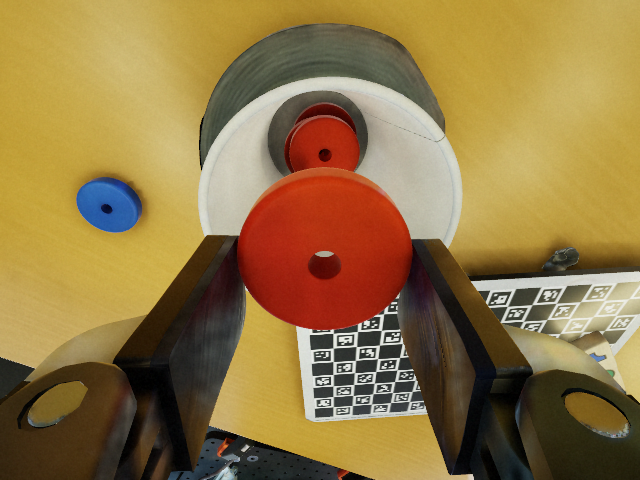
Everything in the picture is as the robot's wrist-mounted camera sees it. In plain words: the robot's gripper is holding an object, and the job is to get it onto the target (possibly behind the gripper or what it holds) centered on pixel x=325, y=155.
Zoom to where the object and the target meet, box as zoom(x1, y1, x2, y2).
zoom(160, 0, 520, 360)
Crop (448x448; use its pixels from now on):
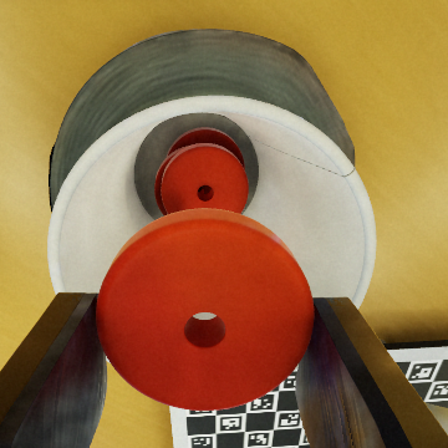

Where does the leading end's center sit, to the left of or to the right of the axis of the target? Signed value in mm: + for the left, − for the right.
5

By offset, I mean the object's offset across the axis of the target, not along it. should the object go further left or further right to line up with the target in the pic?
further right

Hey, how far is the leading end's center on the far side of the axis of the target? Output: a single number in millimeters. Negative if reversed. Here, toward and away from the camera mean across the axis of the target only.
-12

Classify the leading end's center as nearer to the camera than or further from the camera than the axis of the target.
nearer

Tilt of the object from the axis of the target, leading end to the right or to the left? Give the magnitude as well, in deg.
2 deg right

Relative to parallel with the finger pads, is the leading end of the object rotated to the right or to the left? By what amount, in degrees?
0 deg

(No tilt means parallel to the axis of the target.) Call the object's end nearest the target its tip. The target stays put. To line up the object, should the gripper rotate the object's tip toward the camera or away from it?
Rotate the tip 5° toward the camera.

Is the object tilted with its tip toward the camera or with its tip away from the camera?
It's tilted 5° with its tip away from the camera.
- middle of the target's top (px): (205, 193)
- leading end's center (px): (204, 303)
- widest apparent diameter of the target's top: 88 px
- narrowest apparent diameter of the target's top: 85 px
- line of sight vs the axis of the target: 18 deg
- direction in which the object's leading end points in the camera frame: [0.00, -0.45, 0.89]
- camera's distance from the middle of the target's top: 17.7 cm
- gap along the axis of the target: 104 mm
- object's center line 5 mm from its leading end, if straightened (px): (206, 318)
